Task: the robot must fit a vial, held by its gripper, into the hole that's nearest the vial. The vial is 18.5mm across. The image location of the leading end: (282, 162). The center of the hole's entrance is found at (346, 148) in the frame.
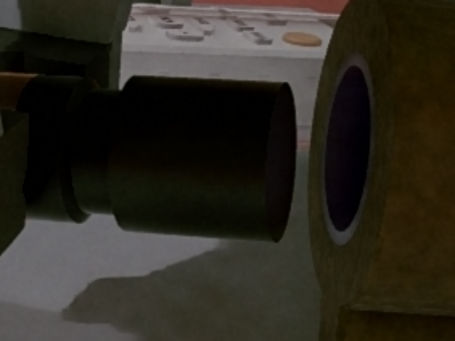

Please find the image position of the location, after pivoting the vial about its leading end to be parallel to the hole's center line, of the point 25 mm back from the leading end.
(64, 144)

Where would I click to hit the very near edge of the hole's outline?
(369, 149)

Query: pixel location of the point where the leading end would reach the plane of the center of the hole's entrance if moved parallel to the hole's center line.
(345, 167)

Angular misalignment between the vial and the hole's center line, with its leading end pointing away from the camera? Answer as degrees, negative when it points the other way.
-23

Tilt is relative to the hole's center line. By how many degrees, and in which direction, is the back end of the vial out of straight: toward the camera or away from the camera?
23°, away from the camera

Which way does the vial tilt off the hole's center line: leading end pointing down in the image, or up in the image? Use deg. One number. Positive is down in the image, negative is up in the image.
-1

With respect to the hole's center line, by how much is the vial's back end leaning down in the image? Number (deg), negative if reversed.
+1

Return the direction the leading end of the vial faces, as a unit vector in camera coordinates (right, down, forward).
[0.97, 0.06, -0.24]

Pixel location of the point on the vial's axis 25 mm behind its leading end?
(76, 149)
